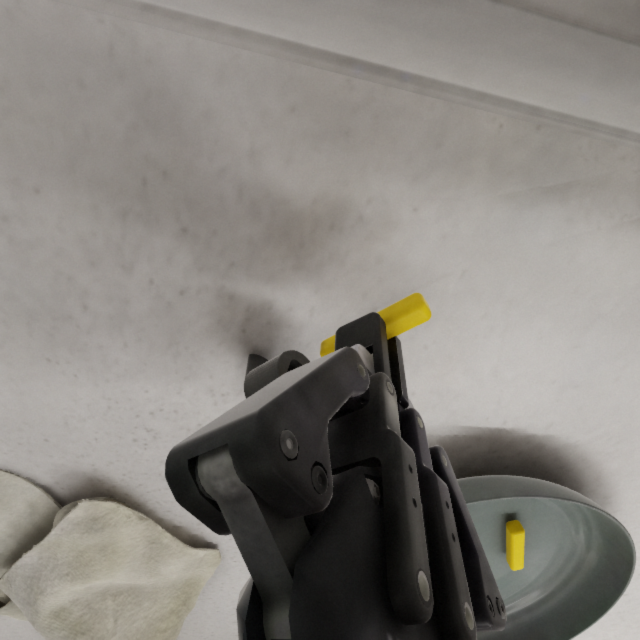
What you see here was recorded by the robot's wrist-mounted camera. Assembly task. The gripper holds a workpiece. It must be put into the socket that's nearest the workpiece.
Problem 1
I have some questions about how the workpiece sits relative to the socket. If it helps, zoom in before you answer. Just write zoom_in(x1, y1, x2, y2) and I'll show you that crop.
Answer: zoom_in(240, 290, 420, 470)
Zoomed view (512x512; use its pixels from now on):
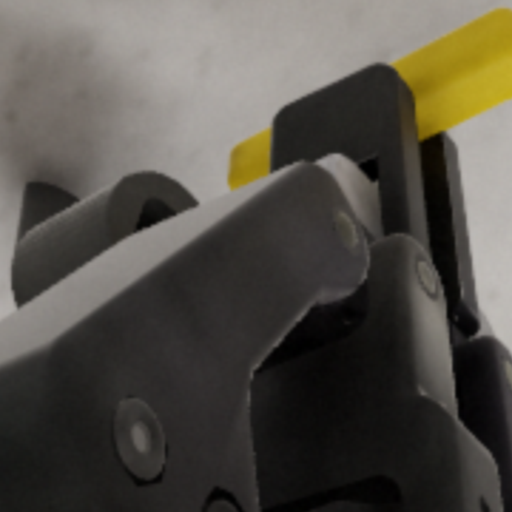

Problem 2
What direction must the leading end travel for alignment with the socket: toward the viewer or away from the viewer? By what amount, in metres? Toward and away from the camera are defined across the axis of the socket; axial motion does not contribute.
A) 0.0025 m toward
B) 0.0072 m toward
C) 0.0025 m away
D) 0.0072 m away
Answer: A

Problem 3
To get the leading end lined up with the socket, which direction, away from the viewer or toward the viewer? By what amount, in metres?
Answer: 0.0025 m toward

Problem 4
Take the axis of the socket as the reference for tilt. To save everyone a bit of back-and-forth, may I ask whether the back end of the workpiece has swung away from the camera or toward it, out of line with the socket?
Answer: Away

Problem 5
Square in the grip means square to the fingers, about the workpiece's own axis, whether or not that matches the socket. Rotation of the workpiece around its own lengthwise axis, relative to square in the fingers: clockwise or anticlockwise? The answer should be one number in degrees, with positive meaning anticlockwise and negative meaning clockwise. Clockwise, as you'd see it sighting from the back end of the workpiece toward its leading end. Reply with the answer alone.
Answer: -3

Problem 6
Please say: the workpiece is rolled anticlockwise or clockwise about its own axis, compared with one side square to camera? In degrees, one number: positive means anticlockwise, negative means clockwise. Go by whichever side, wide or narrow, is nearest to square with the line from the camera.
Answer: 35

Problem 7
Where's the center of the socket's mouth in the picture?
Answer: (166, 240)

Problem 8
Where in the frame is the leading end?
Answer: (240, 186)

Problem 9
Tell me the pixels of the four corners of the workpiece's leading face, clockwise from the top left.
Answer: (223, 146), (257, 185), (256, 227), (220, 188)

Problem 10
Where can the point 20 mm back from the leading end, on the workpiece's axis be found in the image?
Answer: (343, 134)

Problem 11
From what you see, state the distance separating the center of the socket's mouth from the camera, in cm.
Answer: 19.2 cm

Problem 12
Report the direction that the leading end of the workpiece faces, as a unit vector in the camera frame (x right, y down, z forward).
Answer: [-0.82, 0.45, 0.36]

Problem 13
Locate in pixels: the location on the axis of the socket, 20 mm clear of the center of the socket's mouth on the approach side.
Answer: (248, 199)

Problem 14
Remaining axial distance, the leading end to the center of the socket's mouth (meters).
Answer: 0.0176 m

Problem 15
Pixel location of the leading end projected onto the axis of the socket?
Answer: (238, 204)

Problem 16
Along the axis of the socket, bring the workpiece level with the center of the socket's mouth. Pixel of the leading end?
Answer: (168, 222)
